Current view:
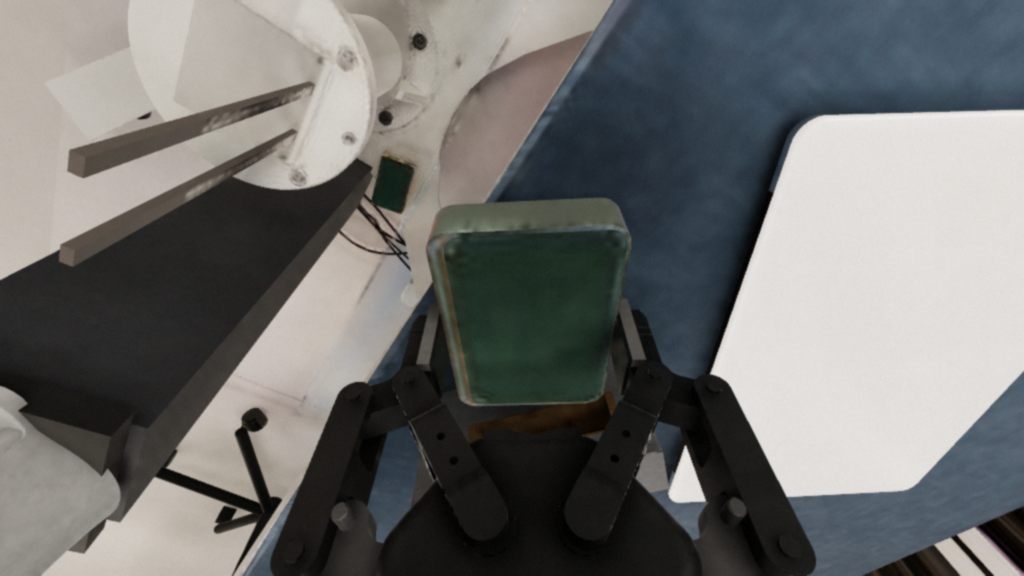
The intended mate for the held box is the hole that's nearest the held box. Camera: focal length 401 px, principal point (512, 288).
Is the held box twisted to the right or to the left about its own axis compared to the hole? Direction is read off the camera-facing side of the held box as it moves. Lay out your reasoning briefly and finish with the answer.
Across its leading end, its midline runs from (470, 391) to (590, 387)
Matched to the hole, that would run from (470, 394) to (590, 384)
So it's rolled about 4° to the left
Answer: left
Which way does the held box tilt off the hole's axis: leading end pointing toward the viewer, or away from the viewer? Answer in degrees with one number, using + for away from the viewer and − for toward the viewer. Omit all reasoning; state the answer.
12
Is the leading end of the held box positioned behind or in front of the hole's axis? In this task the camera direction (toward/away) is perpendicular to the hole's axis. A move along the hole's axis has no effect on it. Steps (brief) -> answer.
Leading end at (530, 389), hole at (540, 426)
Gap along the axis ≈ 19.2 mm
Pushed straight in, it lands at (539, 411)
Its miss has a component of 13.8 px away from the viewer
Scale that way ≈ 1.45 px/mm
Offset = 13.8 / 1.45 = 9.5 mm
Answer: behind
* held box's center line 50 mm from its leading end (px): (528, 326)
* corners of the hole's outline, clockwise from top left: (475, 425), (604, 394), (614, 427), (474, 459)
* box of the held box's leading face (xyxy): [468, 372, 593, 407]
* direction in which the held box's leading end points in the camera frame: [0.04, 0.75, 0.66]
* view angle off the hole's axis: 39°
